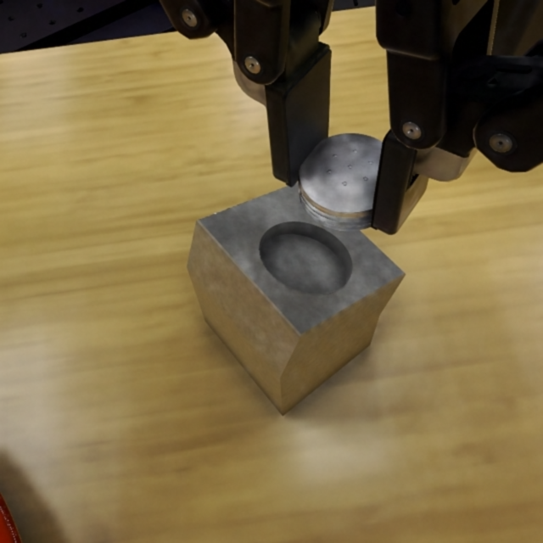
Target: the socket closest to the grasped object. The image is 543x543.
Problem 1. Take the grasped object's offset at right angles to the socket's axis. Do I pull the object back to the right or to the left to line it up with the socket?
left
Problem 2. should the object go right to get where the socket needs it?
no
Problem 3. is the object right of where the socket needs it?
yes
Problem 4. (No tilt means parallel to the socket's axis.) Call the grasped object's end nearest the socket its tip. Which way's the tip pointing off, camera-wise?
Away from the camera.
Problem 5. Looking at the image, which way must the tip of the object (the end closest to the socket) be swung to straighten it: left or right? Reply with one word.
left
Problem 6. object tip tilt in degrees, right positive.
13.6
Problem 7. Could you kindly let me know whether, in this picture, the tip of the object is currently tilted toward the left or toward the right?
The tip is tilted toward the right.
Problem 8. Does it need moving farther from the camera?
No.
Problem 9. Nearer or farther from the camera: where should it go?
nearer
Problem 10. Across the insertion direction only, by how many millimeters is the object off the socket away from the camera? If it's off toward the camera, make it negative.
+4 mm
